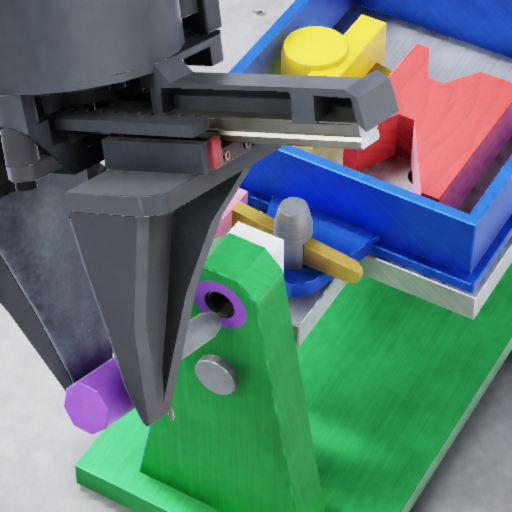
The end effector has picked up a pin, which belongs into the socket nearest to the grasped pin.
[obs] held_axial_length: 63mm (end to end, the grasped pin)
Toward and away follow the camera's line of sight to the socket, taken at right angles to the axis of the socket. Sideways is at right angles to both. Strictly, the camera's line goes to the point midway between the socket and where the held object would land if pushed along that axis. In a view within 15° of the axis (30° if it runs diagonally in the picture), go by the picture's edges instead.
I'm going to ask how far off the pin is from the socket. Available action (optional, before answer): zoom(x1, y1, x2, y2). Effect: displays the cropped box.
zoom(160, 270, 280, 390)
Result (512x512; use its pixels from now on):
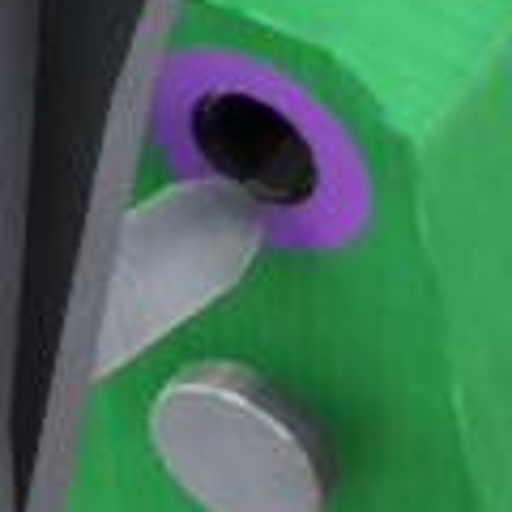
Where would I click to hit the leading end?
(229, 215)
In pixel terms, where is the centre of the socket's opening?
(255, 146)
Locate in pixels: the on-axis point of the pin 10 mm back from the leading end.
(150, 270)
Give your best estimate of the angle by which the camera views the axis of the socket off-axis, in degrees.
55°
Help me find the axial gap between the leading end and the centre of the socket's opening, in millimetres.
3 mm
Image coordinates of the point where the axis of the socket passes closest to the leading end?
(230, 179)
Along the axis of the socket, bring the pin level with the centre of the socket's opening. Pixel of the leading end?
(254, 183)
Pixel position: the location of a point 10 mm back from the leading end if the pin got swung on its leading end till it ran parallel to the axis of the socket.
(155, 312)
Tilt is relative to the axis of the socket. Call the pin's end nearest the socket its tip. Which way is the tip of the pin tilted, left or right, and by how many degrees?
Right, 12 degrees
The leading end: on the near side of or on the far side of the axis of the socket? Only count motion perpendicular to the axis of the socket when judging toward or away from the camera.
Far side
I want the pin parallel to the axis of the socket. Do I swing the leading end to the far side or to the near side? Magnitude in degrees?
Near side, 16°
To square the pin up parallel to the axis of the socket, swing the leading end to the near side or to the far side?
Near side
